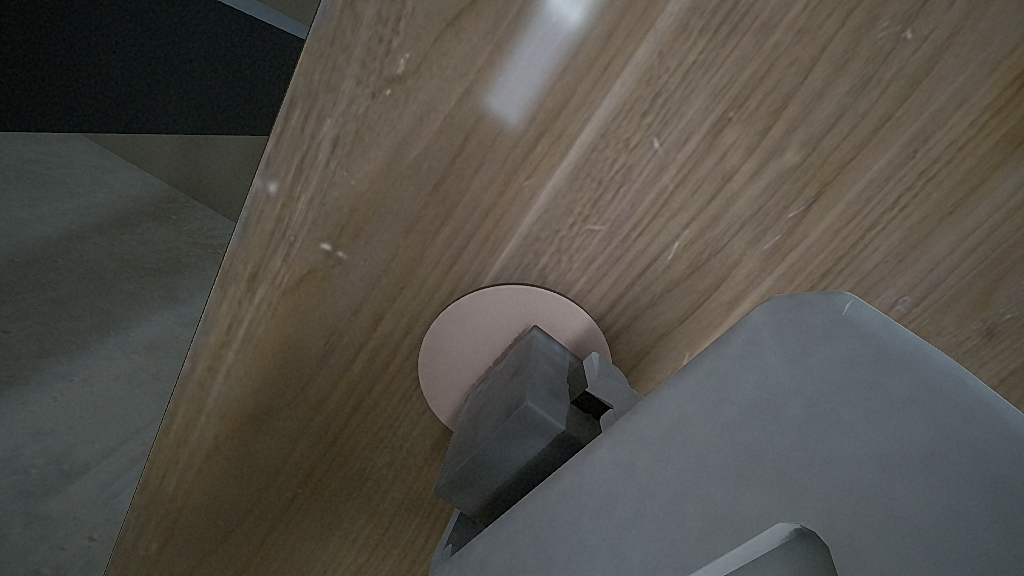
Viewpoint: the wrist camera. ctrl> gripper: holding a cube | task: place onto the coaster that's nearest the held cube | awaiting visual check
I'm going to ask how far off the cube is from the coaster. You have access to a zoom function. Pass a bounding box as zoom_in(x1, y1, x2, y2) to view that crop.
zoom_in(300, 30, 800, 530)
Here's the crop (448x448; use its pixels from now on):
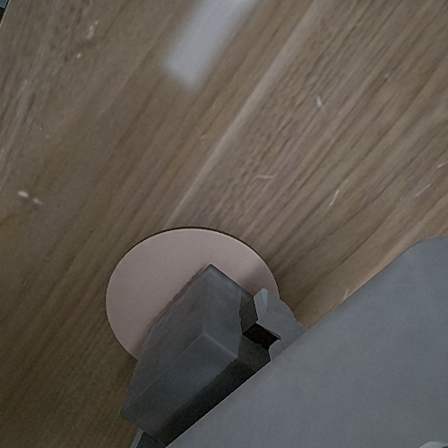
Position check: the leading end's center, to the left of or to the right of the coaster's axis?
Right
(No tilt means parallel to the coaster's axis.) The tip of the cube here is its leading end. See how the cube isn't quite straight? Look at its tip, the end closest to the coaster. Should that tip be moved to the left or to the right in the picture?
Left
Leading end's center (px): x=219, y=328
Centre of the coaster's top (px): x=192, y=310
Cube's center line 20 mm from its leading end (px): x=218, y=355
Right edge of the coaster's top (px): x=280, y=311
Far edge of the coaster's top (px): x=193, y=379
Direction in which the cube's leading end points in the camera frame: [0.10, -0.36, 0.93]
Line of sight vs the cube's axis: 37 degrees
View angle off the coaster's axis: 34 degrees
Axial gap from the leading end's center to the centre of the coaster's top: 16.1 mm
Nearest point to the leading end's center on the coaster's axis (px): x=191, y=328
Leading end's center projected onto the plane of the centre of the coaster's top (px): x=218, y=310
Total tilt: 4 degrees
